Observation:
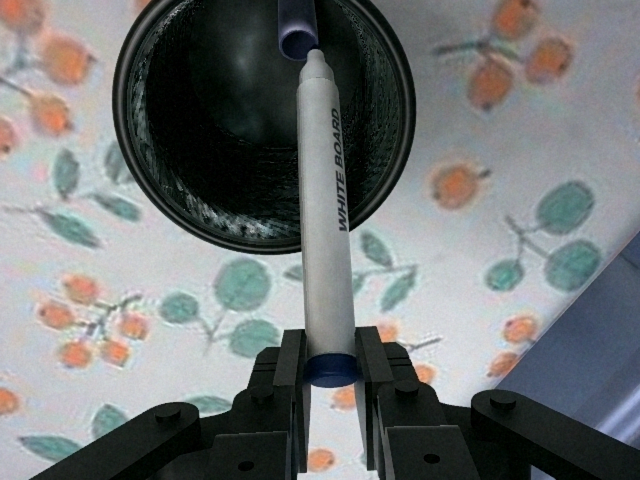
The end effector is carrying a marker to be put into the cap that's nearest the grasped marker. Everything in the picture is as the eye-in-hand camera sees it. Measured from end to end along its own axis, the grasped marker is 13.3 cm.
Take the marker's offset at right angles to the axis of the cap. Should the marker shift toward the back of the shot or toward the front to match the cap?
Toward the back
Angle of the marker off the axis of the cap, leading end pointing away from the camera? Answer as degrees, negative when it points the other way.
1
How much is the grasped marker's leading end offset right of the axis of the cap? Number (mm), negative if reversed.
6.4
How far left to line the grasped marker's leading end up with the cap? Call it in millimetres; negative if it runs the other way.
6.4
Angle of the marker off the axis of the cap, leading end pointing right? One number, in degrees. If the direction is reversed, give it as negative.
1
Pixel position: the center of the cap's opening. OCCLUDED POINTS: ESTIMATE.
[298, 45]
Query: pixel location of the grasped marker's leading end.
[314, 45]
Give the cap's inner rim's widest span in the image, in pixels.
34 px
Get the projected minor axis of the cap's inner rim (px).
27 px
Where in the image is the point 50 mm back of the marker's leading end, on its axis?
[320, 143]
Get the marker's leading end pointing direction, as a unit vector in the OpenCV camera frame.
[-0.04, -0.86, 0.51]
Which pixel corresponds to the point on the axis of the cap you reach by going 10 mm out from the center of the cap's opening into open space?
[299, 63]
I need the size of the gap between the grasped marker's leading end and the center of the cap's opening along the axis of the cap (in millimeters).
3.8 mm
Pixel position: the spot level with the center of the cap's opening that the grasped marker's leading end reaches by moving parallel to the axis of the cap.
[314, 38]
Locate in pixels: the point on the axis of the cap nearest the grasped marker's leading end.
[299, 52]
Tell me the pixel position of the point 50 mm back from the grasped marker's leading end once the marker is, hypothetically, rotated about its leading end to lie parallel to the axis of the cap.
[323, 145]
